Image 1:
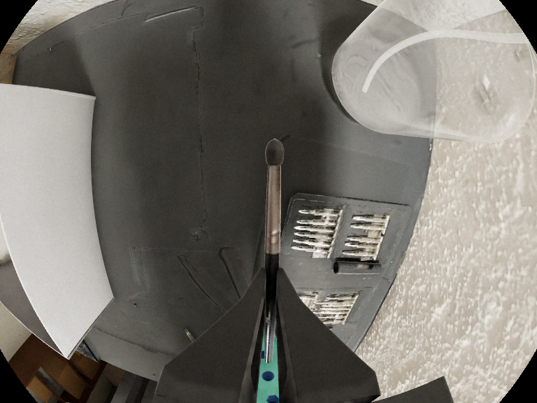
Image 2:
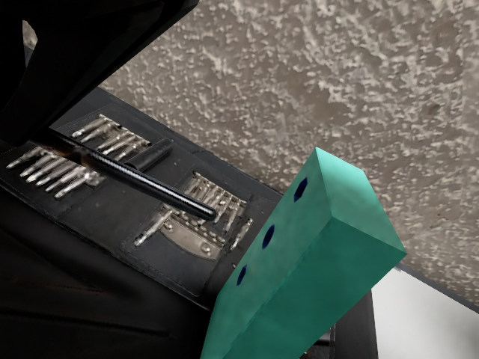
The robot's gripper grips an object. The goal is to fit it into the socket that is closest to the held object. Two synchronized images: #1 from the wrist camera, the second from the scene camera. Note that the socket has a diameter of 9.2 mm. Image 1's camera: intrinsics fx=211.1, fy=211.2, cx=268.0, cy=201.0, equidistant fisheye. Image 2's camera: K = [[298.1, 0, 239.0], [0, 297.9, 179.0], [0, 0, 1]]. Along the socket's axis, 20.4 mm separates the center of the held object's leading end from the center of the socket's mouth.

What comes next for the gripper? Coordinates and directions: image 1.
Shift the object 2 mm towards the camera. Then slide it straight in.
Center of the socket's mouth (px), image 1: [268, 376]
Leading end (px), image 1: [268, 361]
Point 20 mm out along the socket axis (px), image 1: [268, 364]
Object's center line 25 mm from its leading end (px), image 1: [269, 343]
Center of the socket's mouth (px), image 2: [268, 236]
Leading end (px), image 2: [216, 217]
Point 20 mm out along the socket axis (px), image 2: [219, 213]
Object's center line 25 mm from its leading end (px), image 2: [154, 188]
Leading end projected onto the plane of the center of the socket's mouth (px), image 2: [265, 240]
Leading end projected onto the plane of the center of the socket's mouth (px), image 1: [268, 373]
